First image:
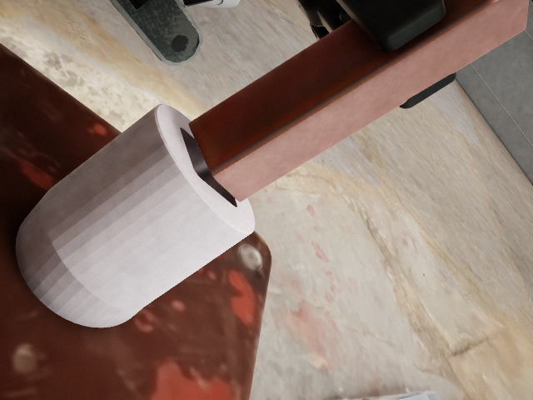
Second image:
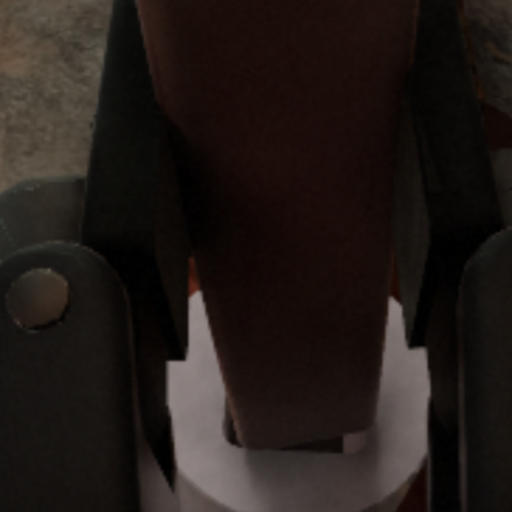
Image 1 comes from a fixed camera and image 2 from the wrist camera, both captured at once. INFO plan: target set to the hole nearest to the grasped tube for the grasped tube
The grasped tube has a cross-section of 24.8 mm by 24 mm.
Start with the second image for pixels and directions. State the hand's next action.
Tilt the grasped tube's rear end 6° right, pivoting on its leading end. Twist it 13° clockwise, as seen from its rear end. Then guide it straight in.
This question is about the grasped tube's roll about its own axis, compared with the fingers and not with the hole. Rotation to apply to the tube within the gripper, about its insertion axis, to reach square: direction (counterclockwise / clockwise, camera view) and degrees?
clockwise, 8°
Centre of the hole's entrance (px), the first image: [208, 167]
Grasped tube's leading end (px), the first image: [214, 163]
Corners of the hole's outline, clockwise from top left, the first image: [178, 124], [220, 162], [239, 210], [195, 173]
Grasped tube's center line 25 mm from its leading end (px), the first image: [278, 124]
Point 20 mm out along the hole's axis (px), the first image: [256, 132]
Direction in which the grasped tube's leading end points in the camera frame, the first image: [-0.85, 0.51, 0.13]
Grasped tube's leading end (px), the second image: [296, 378]
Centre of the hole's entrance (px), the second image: [296, 384]
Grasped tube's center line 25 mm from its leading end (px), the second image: [291, 308]
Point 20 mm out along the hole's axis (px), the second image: [305, 331]
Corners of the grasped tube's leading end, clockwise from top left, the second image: [219, 329], [348, 306], [380, 428], [240, 454]
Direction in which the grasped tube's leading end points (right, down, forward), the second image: [0.00, 0.61, 0.79]
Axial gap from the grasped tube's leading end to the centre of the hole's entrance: 2.4 mm
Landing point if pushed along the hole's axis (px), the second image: [295, 383]
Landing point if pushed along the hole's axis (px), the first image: [209, 167]
